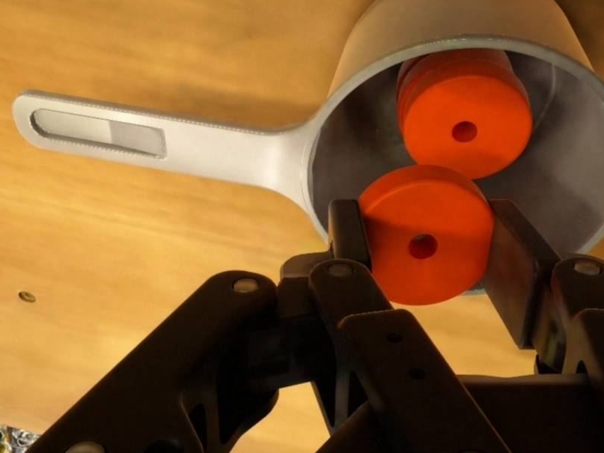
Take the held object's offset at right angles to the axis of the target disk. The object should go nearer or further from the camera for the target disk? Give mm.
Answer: Nearer, 3.2 mm.

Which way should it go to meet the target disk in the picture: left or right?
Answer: Right

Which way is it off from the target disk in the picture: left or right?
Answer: Left

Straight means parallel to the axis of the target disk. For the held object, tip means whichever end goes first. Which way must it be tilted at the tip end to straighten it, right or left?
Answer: right

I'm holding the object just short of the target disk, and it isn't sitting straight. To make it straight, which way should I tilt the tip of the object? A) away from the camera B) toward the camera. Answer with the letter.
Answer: B

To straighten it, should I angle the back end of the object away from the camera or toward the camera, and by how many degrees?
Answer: Away from the camera, 12 degrees
